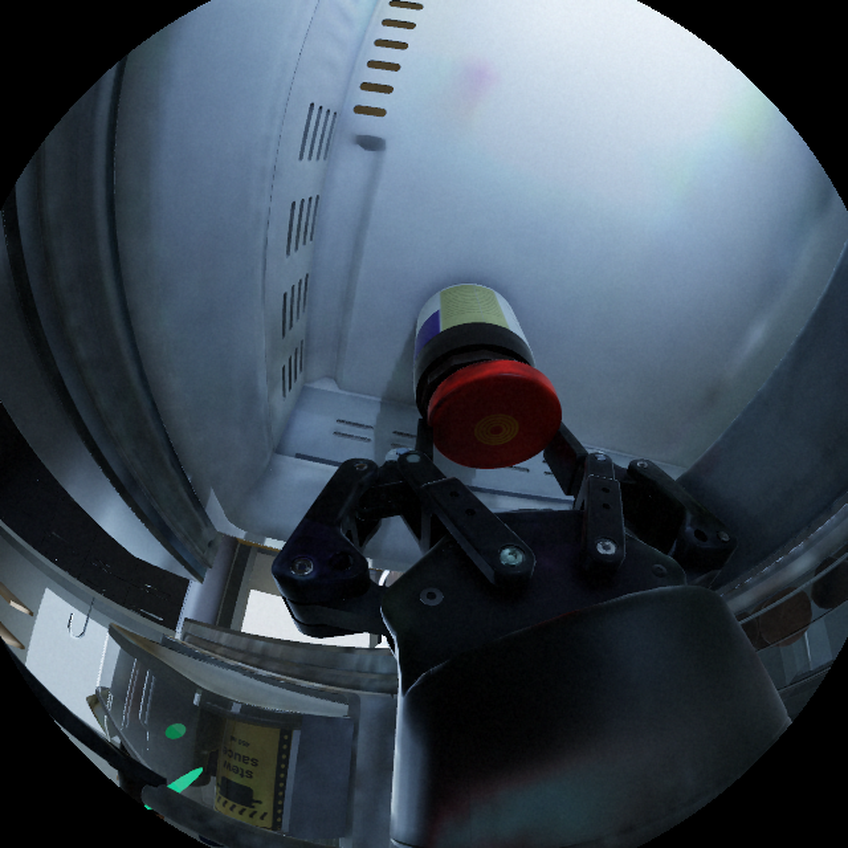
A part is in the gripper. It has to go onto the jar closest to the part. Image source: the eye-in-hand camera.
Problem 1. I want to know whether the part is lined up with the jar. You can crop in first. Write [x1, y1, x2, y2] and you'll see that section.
[390, 290, 610, 510]
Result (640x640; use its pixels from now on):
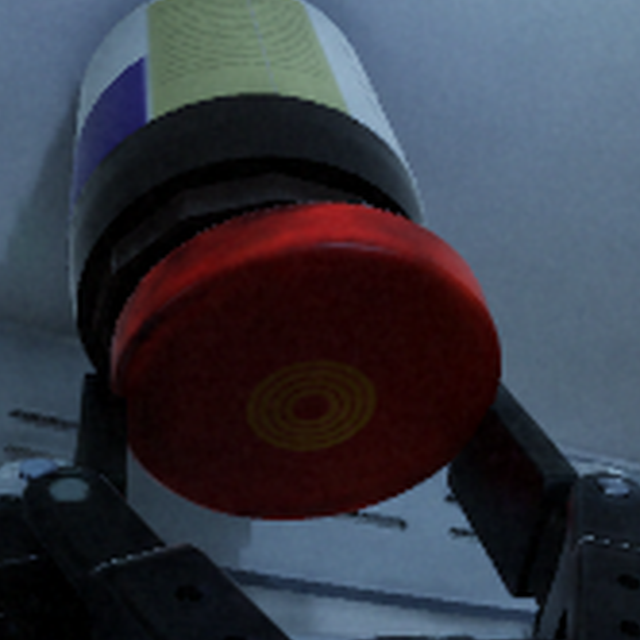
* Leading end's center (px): (302, 358)
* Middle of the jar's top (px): (261, 342)
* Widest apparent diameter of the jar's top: 331 px
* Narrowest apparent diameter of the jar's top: 247 px
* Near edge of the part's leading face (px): (279, 203)
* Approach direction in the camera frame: [0.03, -0.70, 0.71]
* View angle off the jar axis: 42°
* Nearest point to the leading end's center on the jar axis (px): (264, 360)
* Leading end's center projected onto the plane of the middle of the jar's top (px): (299, 341)
